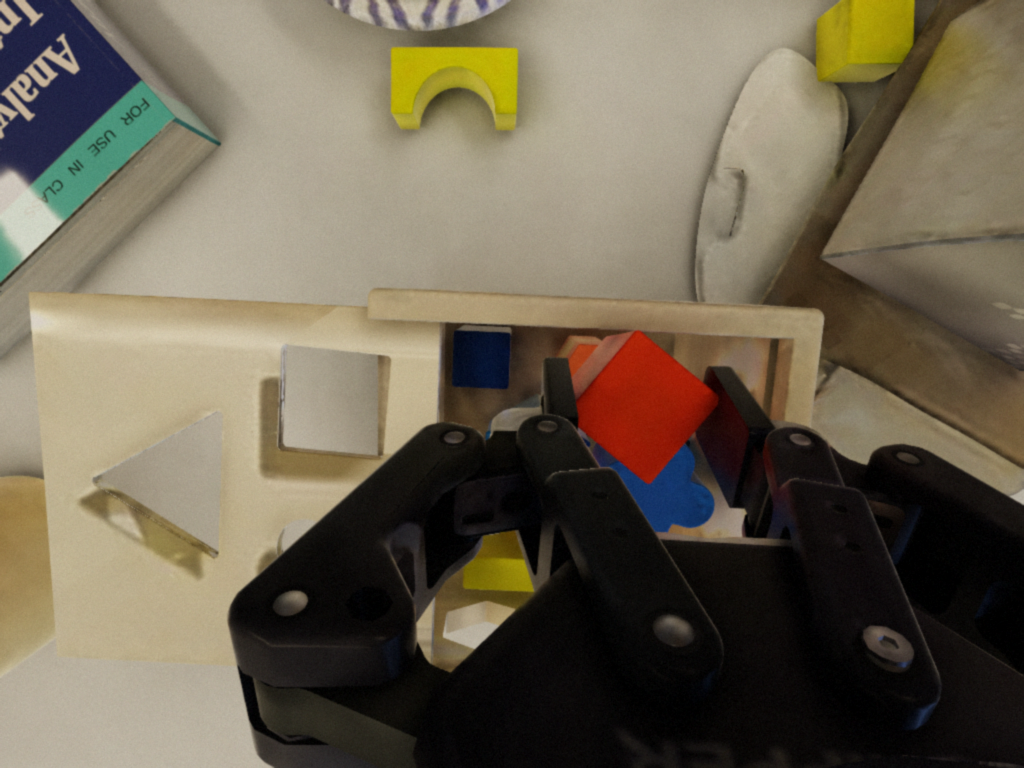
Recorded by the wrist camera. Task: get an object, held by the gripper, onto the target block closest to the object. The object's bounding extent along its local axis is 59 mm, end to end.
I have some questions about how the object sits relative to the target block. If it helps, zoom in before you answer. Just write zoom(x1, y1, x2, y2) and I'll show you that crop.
zoom(520, 270, 710, 460)
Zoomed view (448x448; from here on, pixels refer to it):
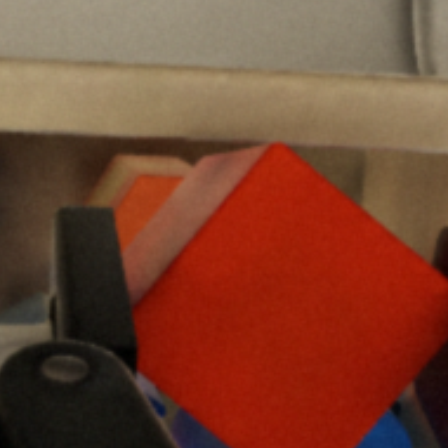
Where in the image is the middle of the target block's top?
(173, 241)
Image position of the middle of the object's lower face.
(216, 289)
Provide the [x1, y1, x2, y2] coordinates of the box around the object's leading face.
[78, 150, 354, 426]
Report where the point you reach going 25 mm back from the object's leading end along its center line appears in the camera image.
(245, 301)
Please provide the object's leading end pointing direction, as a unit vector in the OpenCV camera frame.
[0.01, -0.05, 1.00]
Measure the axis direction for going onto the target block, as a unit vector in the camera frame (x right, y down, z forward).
[0.01, -0.15, 0.99]
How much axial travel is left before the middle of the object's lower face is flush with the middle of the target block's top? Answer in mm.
Can't tell exactly when looking along the axis: about 46 to 74 mm. A side view would settle it.
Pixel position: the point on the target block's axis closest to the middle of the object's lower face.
(218, 290)
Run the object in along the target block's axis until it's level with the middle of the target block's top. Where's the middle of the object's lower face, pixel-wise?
(171, 241)
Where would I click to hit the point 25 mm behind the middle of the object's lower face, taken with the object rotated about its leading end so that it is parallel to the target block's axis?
(245, 320)
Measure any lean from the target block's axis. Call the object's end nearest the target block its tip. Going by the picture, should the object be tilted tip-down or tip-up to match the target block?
tip-up
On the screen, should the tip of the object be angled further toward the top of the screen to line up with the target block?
Yes
